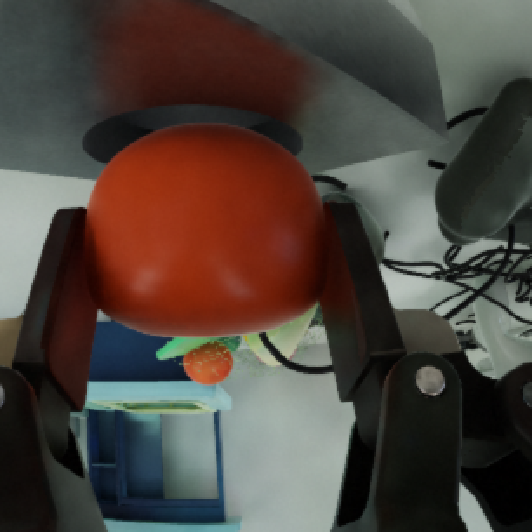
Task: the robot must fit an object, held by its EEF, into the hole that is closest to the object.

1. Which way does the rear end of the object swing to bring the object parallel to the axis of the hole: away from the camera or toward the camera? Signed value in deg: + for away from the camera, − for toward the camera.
-1

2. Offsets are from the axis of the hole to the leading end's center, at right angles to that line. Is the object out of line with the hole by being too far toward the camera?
Yes

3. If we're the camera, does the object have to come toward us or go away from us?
away from us

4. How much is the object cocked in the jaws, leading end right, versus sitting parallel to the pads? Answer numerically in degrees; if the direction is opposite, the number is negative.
0

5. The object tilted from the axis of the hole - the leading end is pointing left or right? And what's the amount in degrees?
0°
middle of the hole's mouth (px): [192, 149]
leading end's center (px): [203, 144]
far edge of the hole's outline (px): [193, 177]
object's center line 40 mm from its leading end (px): [206, 312]
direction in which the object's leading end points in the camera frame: [-0.03, -1.00, 0.07]
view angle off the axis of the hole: 72°
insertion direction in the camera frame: [-0.02, -1.00, 0.08]
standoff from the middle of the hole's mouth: 0.07 cm
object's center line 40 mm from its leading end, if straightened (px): [205, 312]
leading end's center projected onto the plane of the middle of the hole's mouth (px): [203, 142]
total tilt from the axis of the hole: 1°
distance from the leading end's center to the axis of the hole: 0.64 cm
